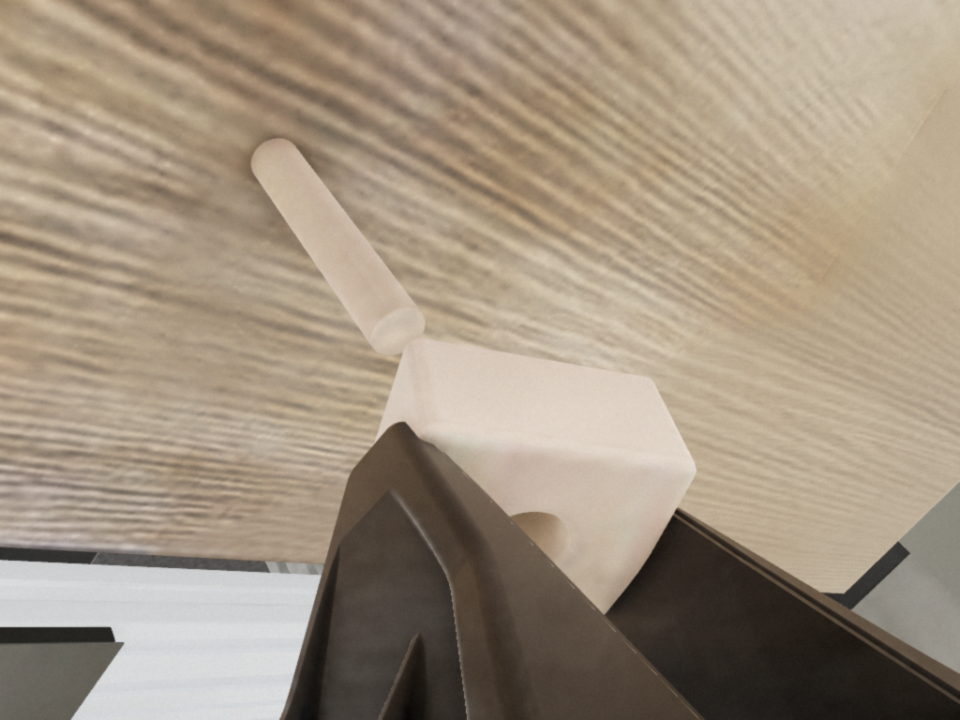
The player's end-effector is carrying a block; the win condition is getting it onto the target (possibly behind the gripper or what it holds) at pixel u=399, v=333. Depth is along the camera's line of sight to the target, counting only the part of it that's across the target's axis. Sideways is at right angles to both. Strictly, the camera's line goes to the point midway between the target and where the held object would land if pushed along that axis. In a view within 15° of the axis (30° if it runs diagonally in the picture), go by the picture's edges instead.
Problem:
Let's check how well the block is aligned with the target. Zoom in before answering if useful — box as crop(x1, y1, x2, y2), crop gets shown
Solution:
crop(290, 240, 750, 700)
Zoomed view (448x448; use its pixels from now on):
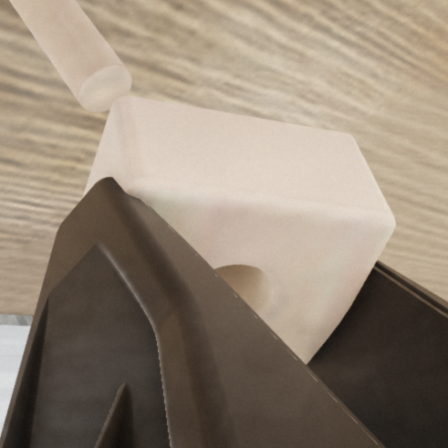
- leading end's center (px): x=202, y=208
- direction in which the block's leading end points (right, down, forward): [-0.16, -0.58, 0.80]
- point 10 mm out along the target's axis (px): x=137, y=134
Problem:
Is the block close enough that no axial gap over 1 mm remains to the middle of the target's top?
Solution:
no
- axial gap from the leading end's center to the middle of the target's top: 31 mm
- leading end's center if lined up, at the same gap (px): x=211, y=237
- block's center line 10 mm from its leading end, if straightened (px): x=245, y=267
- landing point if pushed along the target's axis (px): x=95, y=59
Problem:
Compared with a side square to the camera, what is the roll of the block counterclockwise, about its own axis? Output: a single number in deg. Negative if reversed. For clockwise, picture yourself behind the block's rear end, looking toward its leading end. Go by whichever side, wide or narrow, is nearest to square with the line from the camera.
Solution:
-30
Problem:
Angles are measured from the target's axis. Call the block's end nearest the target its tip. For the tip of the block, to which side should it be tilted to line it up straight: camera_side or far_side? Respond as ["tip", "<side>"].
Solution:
["tip", "camera_side"]
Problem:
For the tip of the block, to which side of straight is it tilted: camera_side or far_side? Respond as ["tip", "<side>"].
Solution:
["tip", "far_side"]
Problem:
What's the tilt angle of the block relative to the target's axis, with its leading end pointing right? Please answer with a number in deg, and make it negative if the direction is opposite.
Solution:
+14
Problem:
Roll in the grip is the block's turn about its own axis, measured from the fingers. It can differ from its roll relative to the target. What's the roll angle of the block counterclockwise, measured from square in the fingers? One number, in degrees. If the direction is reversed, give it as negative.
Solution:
+10
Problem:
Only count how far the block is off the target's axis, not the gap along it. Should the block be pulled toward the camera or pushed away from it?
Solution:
pushed
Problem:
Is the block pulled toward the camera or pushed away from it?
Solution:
pulled
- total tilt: 22°
